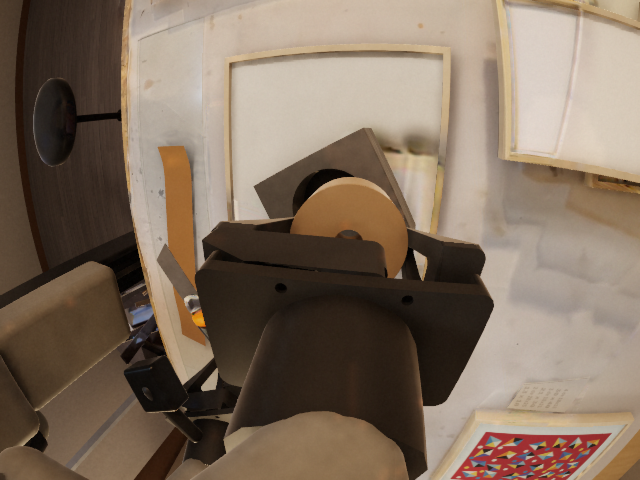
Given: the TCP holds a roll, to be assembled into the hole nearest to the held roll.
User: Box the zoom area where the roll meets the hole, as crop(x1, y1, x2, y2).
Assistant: crop(260, 70, 480, 290)
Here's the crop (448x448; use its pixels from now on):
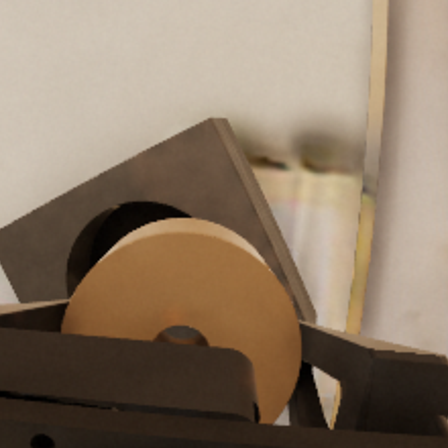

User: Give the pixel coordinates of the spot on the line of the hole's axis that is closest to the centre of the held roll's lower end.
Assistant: x=122, y=307

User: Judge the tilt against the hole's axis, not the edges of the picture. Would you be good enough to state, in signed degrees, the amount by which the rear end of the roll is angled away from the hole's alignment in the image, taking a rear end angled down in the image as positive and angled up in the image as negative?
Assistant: -4.0°

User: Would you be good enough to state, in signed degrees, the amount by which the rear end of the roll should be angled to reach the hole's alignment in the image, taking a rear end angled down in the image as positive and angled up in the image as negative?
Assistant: +4.0°

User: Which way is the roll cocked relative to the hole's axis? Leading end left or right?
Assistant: Left

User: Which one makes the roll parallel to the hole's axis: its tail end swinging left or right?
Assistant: Left

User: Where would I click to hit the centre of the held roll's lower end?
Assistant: x=182, y=315

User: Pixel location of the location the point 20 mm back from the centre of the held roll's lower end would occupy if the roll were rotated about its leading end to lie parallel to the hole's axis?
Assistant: x=169, y=333

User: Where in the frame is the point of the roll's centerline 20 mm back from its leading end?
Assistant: x=182, y=329

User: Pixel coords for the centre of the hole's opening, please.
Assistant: x=145, y=286

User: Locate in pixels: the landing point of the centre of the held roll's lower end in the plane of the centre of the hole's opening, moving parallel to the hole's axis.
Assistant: x=199, y=293

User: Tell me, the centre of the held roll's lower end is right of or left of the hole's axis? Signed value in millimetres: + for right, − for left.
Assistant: +22.3

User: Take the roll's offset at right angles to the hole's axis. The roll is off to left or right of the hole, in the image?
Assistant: Right

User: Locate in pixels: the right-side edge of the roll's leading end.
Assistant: x=279, y=320
